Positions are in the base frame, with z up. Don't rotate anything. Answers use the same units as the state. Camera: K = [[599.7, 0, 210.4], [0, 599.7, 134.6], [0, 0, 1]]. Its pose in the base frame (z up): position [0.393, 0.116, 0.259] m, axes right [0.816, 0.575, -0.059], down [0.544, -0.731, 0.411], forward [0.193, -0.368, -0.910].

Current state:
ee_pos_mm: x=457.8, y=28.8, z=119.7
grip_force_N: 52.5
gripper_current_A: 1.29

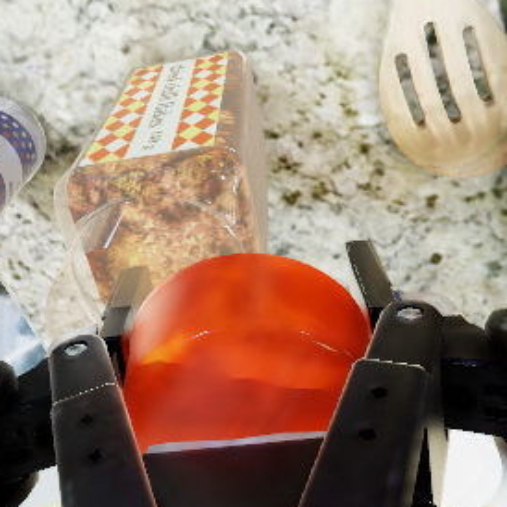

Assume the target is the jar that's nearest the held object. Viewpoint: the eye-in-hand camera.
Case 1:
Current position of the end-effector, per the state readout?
x=457.8, y=28.8, z=119.7
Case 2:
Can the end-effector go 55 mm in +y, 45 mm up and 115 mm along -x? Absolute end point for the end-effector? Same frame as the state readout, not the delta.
x=342.8, y=83.8, z=164.7
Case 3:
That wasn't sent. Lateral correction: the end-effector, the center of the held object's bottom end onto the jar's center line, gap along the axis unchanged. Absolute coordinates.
x=436.0, y=15.2, z=119.7
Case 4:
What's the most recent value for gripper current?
1.29 A
